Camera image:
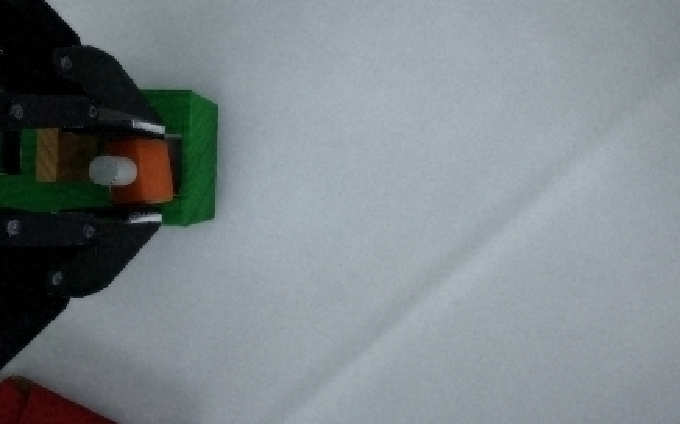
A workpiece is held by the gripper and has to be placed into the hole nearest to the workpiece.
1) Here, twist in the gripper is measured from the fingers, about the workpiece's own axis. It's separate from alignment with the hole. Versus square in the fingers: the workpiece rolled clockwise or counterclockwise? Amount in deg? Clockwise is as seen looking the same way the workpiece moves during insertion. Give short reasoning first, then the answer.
Across its leading end, its midline runs from [152, 144] to [159, 201]
Square in the fingers, that would run from [157, 144] to [155, 201]
So it's rolled about 10° counterclockwise
=> counterclockwise, 10°
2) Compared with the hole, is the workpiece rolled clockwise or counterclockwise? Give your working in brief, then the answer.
Across its leading end, its midline runs from [152, 144] to [159, 201]
Matched to the hole, that would run from [157, 144] to [155, 201]
So it's rolled about 10° counterclockwise
=> counterclockwise
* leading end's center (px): [156, 172]
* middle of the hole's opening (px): [161, 164]
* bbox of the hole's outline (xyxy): [141, 132, 182, 197]
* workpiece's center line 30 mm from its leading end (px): [113, 171]
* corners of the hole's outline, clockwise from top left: [143, 132], [182, 133], [180, 197], [141, 196]
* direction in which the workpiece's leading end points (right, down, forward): [0.06, 0.01, 1.00]
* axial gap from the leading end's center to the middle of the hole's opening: 4.1 mm
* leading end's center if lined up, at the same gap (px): [157, 164]
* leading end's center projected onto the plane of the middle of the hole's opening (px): [160, 173]
